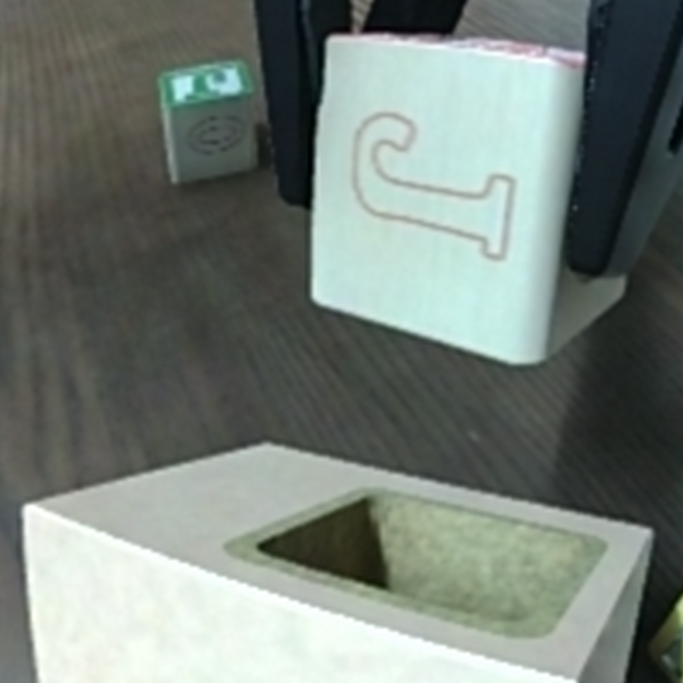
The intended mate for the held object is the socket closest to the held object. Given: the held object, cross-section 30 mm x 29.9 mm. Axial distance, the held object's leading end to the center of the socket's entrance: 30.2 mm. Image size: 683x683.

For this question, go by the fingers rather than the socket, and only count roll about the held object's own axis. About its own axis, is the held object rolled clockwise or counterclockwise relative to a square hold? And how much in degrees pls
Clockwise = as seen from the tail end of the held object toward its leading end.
clockwise, 5°
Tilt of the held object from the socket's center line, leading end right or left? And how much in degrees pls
right, 3°
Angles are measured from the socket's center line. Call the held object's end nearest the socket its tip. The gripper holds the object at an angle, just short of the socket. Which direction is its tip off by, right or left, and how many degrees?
Right, 3 degrees
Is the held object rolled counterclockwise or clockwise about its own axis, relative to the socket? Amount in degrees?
clockwise, 6°
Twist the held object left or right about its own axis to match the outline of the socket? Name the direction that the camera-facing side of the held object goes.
right
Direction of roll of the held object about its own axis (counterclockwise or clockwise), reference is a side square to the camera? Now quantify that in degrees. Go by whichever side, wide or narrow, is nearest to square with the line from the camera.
clockwise, 27°
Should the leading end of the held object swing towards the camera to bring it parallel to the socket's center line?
yes
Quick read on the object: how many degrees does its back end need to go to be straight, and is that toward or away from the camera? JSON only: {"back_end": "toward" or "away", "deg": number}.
{"back_end": "away", "deg": 21}
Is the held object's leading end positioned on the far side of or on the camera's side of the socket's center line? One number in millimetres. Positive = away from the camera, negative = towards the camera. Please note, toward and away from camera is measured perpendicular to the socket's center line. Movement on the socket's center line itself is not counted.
6.7
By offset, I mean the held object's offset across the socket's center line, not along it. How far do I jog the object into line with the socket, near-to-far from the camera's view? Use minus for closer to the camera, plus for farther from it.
-6.7 mm
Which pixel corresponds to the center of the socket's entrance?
(432, 545)
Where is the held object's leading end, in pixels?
(475, 294)
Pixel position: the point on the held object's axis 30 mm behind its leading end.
(506, 47)
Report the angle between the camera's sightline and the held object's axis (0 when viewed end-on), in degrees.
69°
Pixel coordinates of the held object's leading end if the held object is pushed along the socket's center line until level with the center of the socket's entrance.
(443, 529)
